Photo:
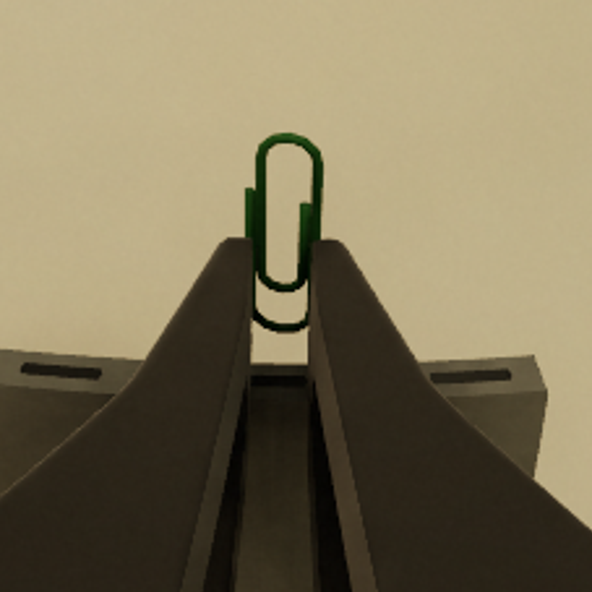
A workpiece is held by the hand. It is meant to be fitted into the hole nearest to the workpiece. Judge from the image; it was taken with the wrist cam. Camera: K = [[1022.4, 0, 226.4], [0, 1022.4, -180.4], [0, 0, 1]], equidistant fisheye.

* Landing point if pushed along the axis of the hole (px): (280, 348)

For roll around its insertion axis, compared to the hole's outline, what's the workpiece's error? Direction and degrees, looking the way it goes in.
Clockwise 11°

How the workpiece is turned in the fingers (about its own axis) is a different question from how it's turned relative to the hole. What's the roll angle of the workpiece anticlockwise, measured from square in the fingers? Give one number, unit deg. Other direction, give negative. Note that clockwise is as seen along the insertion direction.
-11

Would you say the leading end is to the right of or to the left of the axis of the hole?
Right

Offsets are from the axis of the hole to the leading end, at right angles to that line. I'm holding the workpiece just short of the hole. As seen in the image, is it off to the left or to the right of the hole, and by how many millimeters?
To the right, 2 mm

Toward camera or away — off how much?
7 mm away from the camera.

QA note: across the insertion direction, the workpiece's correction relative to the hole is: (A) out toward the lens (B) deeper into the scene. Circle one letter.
A
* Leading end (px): (280, 331)
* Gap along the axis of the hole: 2 mm

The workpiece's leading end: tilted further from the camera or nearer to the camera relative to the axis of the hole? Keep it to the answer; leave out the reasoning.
Further

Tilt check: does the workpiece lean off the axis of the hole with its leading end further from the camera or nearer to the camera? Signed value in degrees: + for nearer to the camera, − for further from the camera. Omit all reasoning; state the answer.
-15
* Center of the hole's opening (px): (264, 381)
